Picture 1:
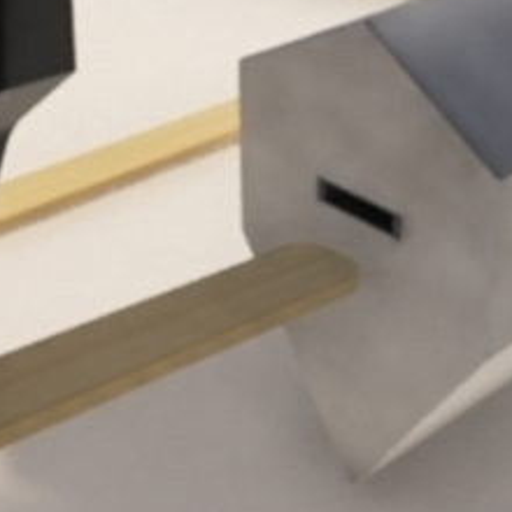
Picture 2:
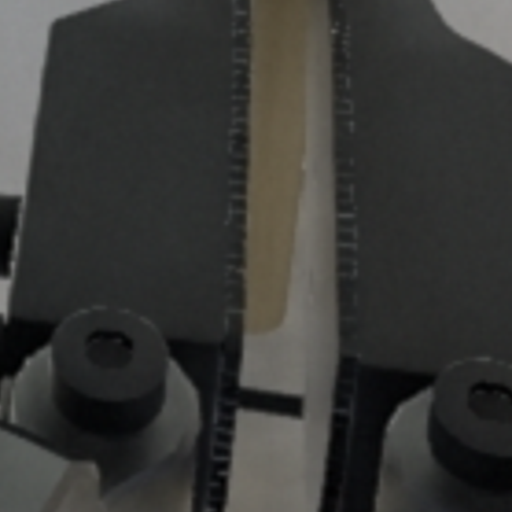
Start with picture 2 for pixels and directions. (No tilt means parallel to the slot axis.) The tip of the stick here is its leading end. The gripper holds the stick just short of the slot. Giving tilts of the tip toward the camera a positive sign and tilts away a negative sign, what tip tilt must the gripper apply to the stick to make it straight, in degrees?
+5°
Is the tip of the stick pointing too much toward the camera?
No
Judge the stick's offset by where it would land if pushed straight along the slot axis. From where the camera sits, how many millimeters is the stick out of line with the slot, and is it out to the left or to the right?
5.0 mm, to the left
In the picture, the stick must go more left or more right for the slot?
More right
